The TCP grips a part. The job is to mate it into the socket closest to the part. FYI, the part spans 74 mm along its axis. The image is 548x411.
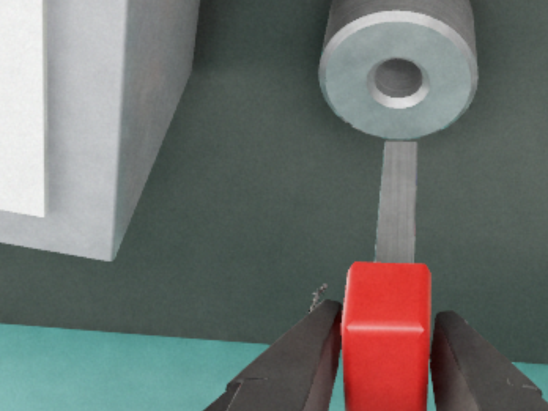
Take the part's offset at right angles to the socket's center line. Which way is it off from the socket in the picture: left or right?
Right
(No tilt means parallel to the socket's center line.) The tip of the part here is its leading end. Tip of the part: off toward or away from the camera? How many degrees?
Away, 4°
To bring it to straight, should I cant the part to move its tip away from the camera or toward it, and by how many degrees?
Tip toward the camera, 4°
